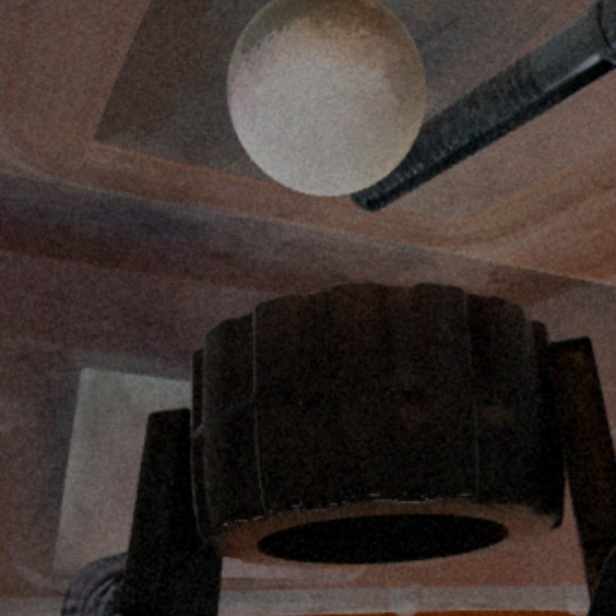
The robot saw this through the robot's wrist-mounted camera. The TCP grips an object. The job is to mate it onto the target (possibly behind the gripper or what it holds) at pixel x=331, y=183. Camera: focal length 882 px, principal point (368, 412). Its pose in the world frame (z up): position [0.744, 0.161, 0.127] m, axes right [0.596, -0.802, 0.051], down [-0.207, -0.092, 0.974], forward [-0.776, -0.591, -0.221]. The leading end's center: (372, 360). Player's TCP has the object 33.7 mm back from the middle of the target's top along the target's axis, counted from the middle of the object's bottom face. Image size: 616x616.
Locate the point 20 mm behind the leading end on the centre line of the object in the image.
(378, 472)
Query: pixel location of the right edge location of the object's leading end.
(548, 351)
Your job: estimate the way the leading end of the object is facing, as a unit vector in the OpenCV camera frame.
[-0.05, -0.94, 0.33]
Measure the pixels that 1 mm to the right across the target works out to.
5.5
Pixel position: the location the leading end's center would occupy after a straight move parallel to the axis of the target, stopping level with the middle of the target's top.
(362, 181)
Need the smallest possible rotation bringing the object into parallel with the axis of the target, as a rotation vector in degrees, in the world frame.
[4, -5, 0]
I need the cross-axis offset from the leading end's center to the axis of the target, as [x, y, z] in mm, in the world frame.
[-3.3, 4.5, 0.0]
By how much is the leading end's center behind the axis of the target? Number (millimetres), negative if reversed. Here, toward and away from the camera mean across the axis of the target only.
0.0
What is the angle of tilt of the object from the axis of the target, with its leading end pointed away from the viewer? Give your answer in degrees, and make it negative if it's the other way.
6
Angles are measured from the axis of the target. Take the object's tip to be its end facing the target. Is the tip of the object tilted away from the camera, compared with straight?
Yes
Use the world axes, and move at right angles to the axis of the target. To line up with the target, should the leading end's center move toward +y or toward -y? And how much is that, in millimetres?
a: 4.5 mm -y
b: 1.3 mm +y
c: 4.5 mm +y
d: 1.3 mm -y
c
